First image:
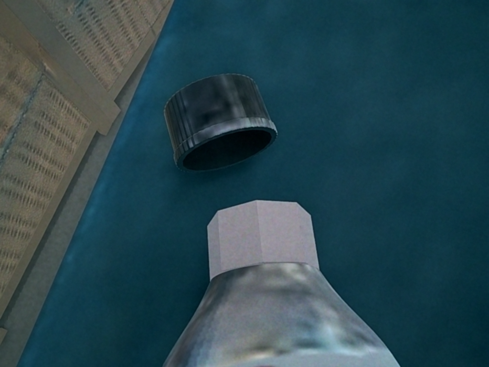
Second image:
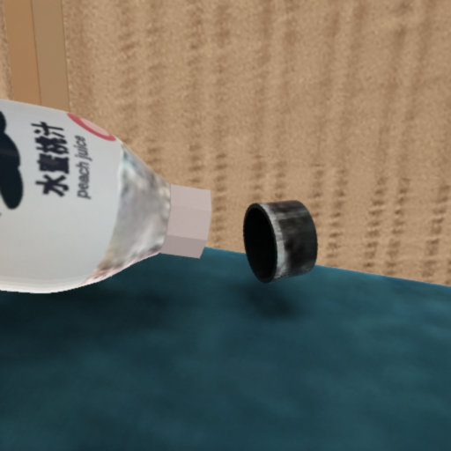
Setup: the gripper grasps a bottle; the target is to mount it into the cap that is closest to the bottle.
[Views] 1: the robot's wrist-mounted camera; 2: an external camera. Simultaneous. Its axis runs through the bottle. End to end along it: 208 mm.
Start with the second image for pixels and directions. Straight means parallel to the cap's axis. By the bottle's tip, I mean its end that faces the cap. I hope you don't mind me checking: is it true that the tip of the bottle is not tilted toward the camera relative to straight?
No
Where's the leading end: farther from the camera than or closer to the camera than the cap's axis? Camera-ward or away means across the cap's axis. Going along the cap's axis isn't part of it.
closer
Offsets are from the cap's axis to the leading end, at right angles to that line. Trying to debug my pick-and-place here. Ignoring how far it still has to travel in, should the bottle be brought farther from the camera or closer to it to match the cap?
Farther
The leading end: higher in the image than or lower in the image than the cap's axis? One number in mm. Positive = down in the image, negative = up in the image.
-11.3
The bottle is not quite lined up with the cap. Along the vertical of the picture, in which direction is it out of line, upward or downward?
Upward
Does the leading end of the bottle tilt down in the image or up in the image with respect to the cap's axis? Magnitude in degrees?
16° down
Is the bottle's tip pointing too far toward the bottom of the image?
Yes
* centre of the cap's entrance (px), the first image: [227, 151]
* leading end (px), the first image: [258, 220]
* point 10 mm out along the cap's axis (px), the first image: [237, 180]
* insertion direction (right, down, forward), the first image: [-0.31, -0.92, 0.24]
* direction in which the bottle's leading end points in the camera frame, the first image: [-0.09, -0.90, 0.43]
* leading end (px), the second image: [201, 223]
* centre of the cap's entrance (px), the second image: [259, 243]
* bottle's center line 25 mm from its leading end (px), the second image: [137, 214]
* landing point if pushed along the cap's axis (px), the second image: [263, 214]
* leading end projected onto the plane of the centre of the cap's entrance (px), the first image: [229, 134]
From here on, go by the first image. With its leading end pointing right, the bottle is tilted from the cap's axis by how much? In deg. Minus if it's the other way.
12
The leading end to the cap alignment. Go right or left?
left
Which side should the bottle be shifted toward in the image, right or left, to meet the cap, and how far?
Left, 2.2 mm
